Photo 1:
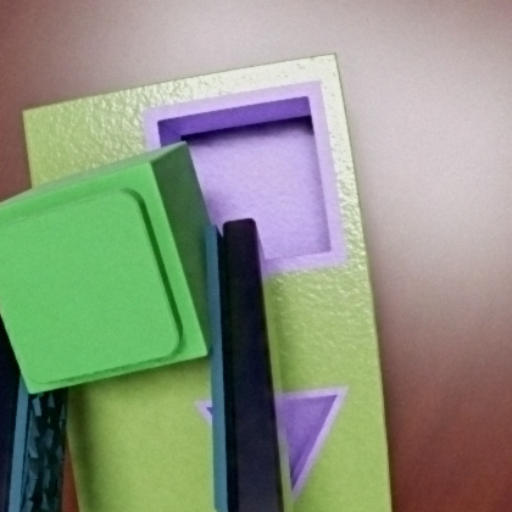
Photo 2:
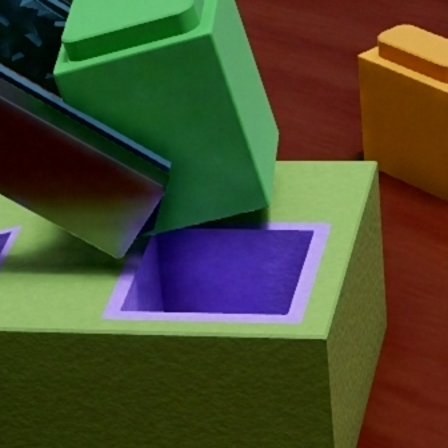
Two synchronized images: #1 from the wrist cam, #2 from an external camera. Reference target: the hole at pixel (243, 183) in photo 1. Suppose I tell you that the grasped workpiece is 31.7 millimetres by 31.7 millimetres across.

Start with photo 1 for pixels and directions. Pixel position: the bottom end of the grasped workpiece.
(135, 236)

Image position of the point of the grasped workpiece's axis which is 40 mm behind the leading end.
(82, 288)

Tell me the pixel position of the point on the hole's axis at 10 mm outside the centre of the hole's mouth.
(236, 179)

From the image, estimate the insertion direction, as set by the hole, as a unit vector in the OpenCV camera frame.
[0.27, -0.09, 0.96]

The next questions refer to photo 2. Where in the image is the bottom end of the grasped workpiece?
(199, 187)

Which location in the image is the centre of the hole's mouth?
(218, 270)

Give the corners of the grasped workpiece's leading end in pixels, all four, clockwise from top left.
(132, 169), (279, 132), (270, 206), (116, 244)

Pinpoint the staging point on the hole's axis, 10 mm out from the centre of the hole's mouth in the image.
(214, 224)

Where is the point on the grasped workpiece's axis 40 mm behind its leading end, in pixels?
(136, 11)

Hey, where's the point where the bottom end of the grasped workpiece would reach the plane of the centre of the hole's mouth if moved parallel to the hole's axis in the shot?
(201, 212)

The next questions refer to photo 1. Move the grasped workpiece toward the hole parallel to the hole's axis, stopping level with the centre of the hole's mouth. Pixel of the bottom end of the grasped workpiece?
(142, 236)

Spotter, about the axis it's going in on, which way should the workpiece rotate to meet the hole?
Clockwise

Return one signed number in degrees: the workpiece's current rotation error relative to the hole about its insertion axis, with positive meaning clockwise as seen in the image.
-6.5

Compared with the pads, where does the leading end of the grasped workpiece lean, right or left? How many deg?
right, 0.1 degrees

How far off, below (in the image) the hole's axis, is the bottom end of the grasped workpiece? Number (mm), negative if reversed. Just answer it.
+11

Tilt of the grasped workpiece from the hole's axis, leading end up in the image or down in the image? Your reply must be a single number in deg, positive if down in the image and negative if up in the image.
-12.1

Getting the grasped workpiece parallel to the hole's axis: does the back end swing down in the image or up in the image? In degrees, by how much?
up, 12.1 degrees

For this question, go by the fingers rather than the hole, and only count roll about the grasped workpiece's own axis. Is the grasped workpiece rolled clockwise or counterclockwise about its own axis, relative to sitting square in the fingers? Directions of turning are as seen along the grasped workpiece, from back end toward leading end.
counterclockwise

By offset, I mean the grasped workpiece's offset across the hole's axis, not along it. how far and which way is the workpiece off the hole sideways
21 mm left

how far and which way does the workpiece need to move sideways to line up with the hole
21 mm right

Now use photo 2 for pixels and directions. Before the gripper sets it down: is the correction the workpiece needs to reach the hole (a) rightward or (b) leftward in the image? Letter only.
a

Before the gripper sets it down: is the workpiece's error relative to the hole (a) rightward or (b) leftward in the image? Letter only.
b

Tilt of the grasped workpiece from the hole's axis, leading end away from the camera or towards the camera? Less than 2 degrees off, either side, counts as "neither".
neither

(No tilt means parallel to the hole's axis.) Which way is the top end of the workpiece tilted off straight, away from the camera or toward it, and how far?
Away from the camera, 1.6 degrees
